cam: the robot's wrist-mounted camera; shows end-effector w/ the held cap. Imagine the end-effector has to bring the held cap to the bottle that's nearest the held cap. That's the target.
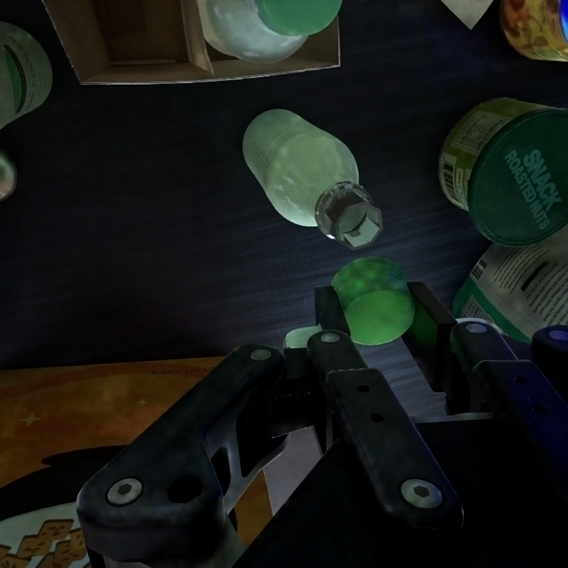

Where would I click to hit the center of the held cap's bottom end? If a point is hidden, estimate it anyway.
(366, 284)
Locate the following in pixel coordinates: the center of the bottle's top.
(359, 226)
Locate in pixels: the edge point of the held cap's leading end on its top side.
(370, 254)
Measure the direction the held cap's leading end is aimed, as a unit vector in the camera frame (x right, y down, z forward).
[-0.07, -0.62, 0.78]
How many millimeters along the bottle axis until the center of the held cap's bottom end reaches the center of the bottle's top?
29.3 mm
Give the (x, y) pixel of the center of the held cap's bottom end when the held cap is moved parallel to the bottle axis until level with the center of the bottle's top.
(339, 251)
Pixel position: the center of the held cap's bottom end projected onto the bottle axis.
(389, 255)
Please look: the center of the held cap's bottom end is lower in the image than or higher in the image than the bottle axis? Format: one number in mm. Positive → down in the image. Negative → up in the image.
+10.1
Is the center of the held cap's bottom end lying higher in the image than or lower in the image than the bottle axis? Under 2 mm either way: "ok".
lower
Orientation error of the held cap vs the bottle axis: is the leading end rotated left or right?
right
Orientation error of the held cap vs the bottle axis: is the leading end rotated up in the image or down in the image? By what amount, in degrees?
up, 11.0°
